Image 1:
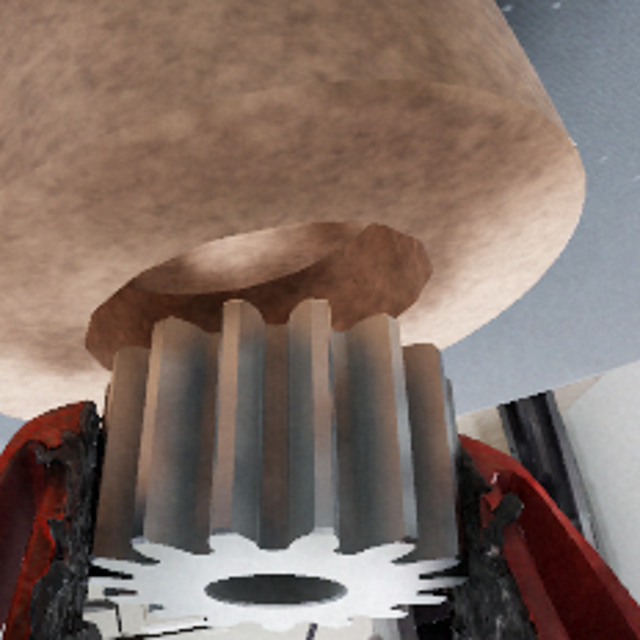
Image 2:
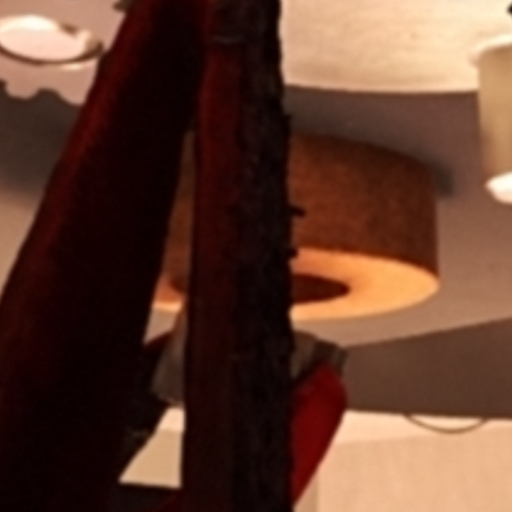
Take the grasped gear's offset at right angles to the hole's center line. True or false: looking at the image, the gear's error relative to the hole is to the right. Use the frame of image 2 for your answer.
True
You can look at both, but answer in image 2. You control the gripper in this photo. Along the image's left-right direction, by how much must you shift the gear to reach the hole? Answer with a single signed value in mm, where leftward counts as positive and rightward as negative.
+1.8 mm
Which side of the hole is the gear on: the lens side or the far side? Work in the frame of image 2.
the far side
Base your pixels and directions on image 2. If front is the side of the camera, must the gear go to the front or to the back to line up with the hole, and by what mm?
To the front, 1.6 mm.
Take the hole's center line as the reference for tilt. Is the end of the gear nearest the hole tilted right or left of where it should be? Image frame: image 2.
right
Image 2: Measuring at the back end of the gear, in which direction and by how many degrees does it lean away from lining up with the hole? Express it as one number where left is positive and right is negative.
+17°
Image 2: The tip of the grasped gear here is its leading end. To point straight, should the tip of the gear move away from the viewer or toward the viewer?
away
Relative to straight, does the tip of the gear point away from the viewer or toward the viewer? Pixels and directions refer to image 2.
toward
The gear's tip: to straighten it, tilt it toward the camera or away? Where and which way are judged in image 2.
Away, by 3°.
